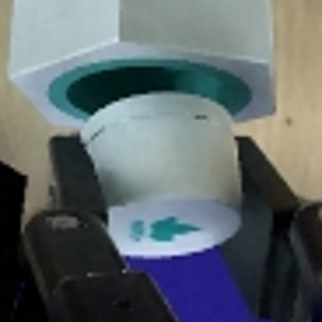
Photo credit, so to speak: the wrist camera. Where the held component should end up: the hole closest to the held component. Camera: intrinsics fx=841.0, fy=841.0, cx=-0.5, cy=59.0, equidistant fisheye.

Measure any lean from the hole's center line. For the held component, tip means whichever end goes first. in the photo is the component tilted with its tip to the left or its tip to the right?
left

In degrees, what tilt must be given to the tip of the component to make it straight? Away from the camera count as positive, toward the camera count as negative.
-11°

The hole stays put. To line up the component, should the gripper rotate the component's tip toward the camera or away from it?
Rotate the tip 11° toward the camera.

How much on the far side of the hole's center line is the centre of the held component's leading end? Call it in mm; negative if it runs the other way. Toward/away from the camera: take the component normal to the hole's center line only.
-3

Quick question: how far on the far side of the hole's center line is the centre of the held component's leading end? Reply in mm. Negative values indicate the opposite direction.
-3
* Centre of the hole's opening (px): x=149, y=98
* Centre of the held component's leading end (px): x=157, y=131
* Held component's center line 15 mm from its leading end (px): x=162, y=202
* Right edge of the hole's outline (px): x=232, y=98
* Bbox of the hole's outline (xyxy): [65, 66, 232, 124]
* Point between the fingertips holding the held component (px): x=148, y=179
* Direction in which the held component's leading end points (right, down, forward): [0.02, -0.83, 0.55]
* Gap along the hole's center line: 8 mm
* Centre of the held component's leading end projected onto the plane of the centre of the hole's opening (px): x=157, y=93
